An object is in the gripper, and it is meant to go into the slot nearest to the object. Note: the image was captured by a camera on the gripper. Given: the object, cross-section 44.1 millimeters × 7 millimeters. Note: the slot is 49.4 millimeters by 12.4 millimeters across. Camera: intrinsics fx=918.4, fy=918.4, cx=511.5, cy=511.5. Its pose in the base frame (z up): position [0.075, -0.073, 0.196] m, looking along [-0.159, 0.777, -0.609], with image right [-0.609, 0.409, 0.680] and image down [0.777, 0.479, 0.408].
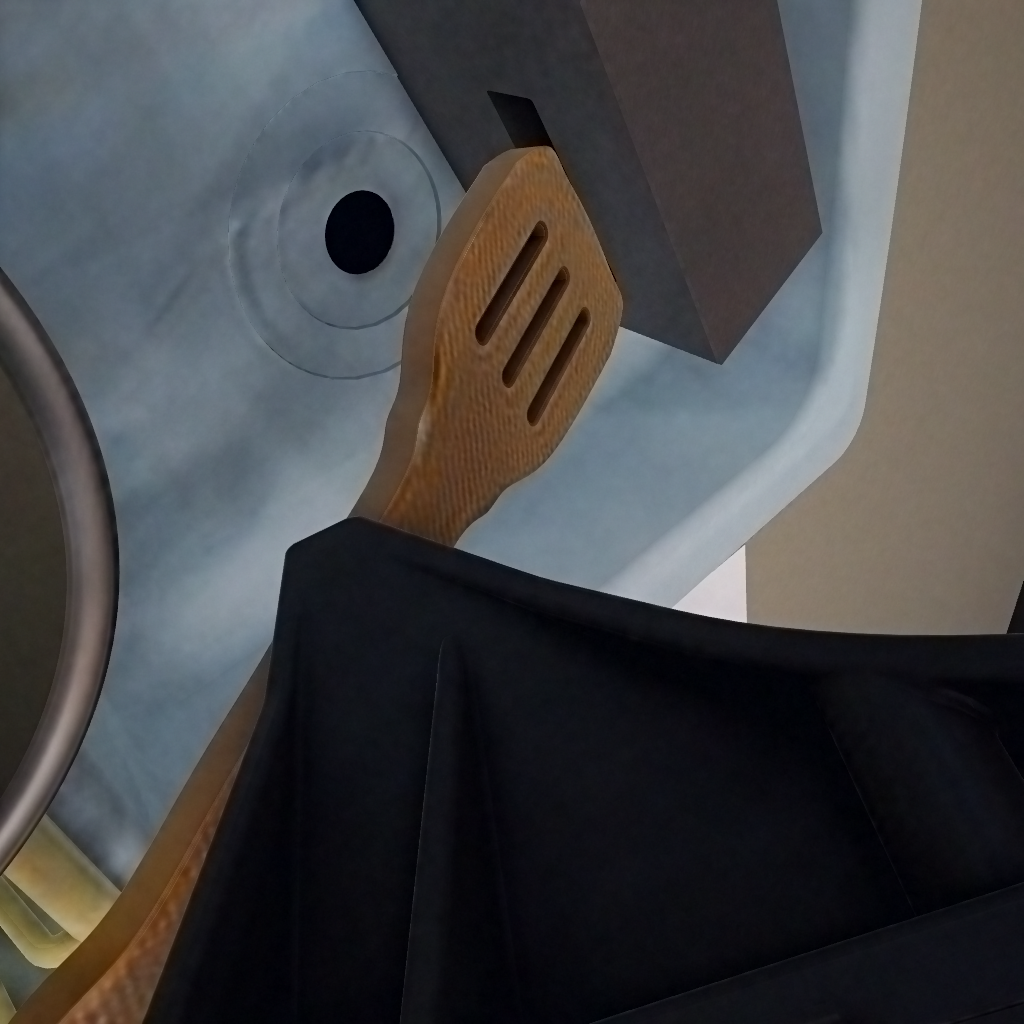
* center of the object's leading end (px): (577, 227)
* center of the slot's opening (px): (557, 194)
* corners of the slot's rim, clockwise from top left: (485, 89), (531, 99), (617, 282), (577, 268)
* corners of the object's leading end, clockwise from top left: (520, 144), (555, 140), (626, 300), (595, 300)
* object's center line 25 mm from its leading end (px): (519, 329)
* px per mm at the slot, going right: 4.9
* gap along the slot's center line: 13.0 mm
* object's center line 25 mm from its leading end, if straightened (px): (492, 331)
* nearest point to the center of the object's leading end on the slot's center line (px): (518, 240)
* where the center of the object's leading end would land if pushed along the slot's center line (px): (619, 175)
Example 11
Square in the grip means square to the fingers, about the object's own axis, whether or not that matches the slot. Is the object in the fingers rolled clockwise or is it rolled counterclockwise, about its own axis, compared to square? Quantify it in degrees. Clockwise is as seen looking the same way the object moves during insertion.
1 degree clockwise
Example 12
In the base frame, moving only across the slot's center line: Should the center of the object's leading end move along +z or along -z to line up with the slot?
-z
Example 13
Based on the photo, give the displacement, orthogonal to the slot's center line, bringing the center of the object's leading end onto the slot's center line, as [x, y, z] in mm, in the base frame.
[0.0, 10.2, -21.5]
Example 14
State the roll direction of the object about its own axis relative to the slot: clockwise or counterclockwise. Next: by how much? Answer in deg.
4 degrees counterclockwise
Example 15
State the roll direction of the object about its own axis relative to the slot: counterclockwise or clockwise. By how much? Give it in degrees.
4 degrees counterclockwise
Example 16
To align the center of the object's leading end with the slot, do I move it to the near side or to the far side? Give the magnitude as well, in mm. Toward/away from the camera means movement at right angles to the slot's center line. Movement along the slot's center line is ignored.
22.7 mm to the far side
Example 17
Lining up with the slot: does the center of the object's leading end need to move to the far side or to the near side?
far side
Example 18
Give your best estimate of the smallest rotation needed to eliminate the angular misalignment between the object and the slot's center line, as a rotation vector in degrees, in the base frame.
[0, 17, 5]
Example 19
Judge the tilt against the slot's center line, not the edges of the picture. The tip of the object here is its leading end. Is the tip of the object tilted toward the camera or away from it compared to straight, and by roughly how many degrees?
Away from the camera, 16°
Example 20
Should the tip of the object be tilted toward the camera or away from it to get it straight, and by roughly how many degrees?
Toward the camera, 16°
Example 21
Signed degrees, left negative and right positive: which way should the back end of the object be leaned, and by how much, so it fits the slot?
-7°
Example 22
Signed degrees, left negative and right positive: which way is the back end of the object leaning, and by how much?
+7°
